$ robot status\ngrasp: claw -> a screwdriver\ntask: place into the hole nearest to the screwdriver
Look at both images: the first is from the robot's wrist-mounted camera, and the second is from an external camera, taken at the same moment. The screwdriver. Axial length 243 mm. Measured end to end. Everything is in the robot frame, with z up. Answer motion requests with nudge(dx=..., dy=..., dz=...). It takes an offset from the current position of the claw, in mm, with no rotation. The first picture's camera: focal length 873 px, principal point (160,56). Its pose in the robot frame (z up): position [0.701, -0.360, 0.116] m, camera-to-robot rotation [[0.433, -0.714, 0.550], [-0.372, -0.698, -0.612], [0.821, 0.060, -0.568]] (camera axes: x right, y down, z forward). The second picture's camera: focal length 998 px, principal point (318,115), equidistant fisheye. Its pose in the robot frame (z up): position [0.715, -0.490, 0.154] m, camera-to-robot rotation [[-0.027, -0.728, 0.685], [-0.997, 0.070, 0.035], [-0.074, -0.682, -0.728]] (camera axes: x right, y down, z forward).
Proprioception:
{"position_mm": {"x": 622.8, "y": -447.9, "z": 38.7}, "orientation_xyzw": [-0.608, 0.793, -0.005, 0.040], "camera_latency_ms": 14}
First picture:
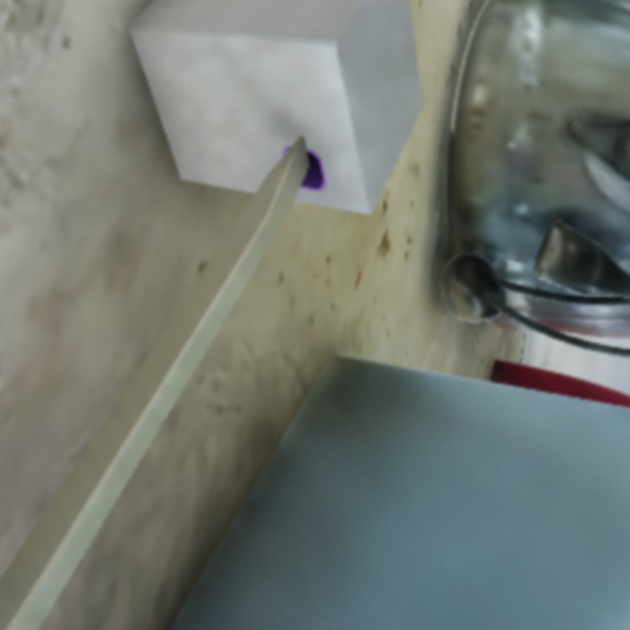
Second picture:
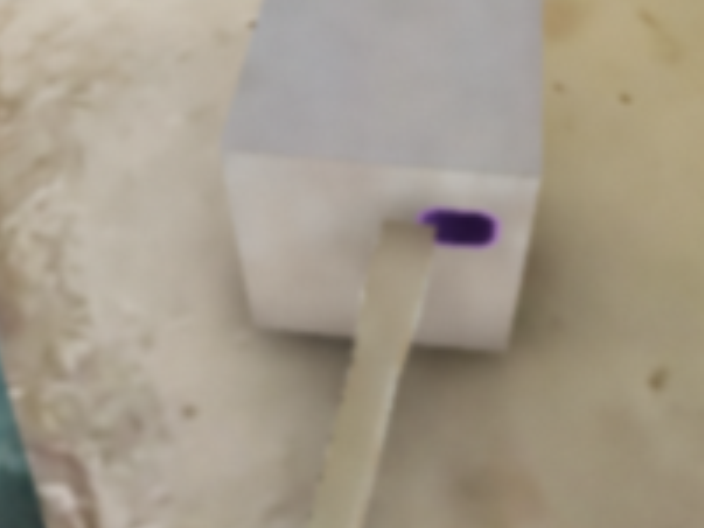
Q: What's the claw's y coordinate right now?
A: -447.9

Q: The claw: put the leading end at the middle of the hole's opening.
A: nudge(dx=0.3, dy=-7.1, dz=-2.4)
